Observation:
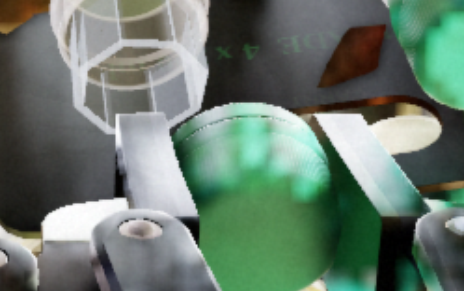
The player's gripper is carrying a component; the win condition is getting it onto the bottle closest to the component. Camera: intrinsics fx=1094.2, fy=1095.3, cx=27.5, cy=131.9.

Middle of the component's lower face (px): (238, 167)
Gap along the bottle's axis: 6.1 mm
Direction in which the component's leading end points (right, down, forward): [0.00, -0.61, 0.79]
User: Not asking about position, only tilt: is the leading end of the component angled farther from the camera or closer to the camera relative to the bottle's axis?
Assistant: Farther
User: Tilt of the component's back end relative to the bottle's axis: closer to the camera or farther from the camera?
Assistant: Closer
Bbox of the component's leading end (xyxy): [156, 101, 320, 227]
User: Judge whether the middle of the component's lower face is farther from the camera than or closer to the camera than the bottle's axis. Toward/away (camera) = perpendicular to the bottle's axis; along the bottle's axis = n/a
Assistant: Farther
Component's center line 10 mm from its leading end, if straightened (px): (249, 217)
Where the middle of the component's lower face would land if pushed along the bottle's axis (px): (232, 139)
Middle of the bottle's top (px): (140, 89)
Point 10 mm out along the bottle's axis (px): (147, 136)
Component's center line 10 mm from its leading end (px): (248, 210)
